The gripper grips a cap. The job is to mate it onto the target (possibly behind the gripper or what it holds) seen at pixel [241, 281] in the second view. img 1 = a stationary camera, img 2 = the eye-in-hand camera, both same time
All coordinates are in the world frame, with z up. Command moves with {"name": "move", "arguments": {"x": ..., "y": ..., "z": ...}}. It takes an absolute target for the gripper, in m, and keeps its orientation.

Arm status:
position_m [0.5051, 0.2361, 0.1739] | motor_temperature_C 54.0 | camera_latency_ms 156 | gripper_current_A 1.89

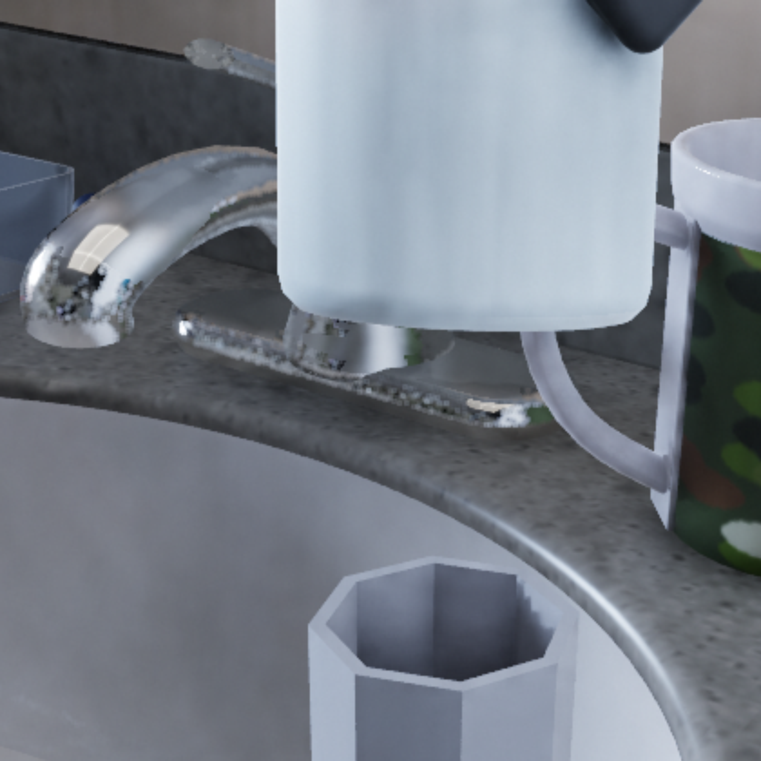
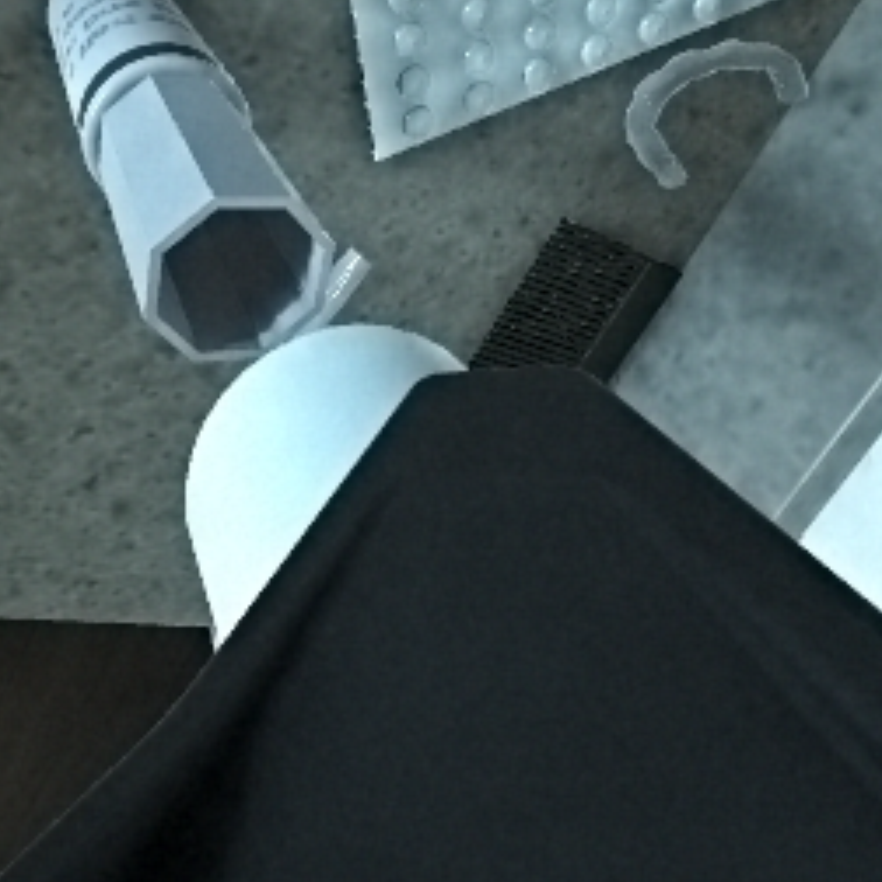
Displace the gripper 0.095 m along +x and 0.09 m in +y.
{"name": "move", "arguments": {"x": 0.6001, "y": 0.3261, "z": 0.1739}}
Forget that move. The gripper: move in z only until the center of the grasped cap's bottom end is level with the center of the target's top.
{"name": "move", "arguments": {"x": 0.5051, "y": 0.2361, "z": 0.1437}}
